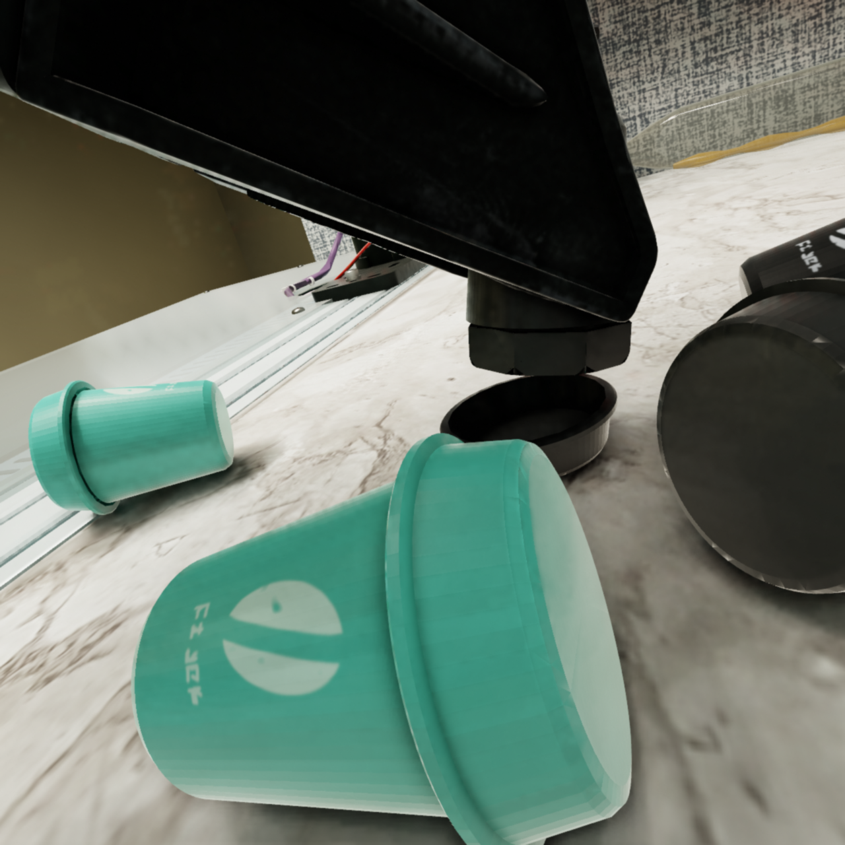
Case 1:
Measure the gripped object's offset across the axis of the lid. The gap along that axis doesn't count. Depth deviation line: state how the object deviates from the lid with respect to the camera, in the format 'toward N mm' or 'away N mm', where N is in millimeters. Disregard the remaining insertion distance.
toward 1.2 mm

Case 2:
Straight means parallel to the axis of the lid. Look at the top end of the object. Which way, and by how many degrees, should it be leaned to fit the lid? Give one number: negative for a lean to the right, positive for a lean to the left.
+11.4°

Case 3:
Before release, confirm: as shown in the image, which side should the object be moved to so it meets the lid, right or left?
Left

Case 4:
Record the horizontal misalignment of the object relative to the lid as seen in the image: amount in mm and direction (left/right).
6.3 mm right

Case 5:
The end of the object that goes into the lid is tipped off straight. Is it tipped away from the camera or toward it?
toward

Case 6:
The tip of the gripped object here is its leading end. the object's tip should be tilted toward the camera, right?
no

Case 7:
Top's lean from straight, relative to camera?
5.6° away from the camera.
